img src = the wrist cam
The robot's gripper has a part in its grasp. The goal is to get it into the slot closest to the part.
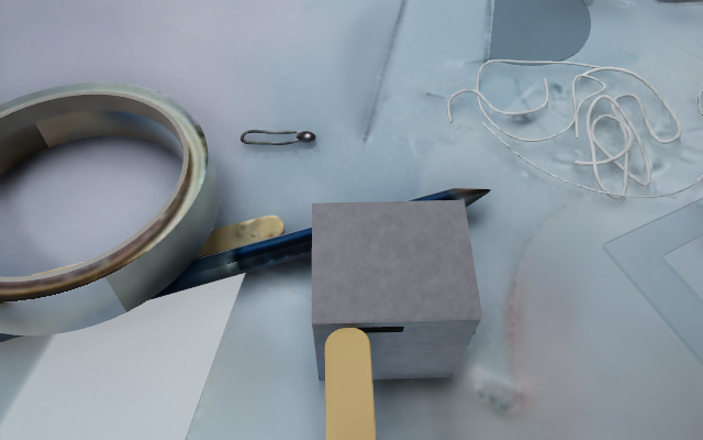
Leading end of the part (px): (347, 329)
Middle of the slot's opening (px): (378, 329)
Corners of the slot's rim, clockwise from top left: (353, 327), (404, 326), (403, 331), (353, 333)
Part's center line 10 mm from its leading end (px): (348, 373)
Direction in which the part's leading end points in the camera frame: [-0.04, -0.79, 0.62]
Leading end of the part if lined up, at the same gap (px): (379, 333)
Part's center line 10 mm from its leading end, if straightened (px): (348, 375)
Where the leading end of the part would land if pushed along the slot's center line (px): (346, 325)

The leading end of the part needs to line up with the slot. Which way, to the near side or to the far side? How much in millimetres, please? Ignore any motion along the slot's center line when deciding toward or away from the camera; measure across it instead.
3.2 mm to the far side

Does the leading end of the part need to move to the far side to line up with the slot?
Yes

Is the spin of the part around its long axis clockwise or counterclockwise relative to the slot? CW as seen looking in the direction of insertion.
Counterclockwise

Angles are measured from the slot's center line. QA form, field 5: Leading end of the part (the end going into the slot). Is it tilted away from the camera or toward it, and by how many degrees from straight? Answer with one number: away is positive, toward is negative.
6°
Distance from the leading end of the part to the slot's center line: 7.6 mm
